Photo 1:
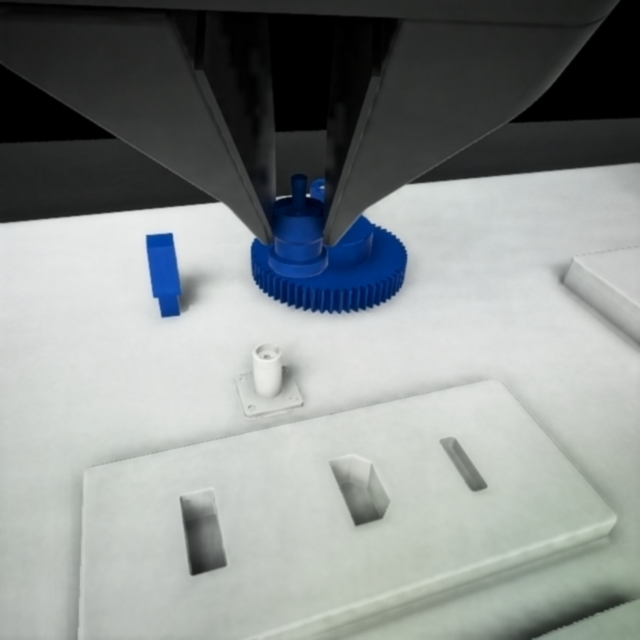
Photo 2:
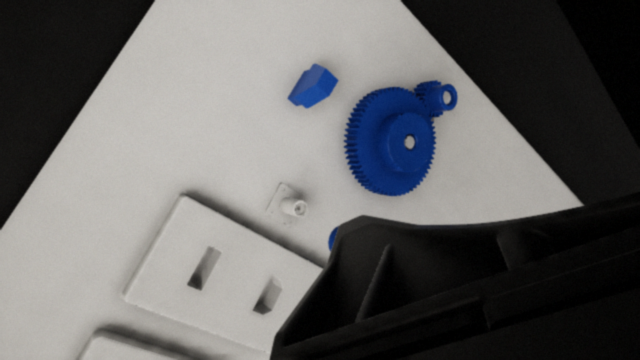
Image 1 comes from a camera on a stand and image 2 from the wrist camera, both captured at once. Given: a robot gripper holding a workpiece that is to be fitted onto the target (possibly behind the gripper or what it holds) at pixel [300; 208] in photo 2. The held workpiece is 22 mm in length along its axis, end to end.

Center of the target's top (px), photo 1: (267, 351)
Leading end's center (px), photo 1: (298, 263)
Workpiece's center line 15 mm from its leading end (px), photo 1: (298, 204)
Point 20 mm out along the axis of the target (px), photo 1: (265, 292)
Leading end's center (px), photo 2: (341, 241)
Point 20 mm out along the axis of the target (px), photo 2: (323, 214)
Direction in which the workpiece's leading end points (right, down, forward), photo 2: [-0.55, -0.04, 0.83]
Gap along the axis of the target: 32 mm
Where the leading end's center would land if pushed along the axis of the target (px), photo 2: (303, 228)
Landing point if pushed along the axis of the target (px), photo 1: (296, 363)
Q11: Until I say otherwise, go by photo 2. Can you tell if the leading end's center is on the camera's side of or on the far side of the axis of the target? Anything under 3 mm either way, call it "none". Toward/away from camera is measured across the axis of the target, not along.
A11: Far side
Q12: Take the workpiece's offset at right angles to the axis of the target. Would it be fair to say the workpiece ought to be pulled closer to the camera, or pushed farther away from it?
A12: pulled
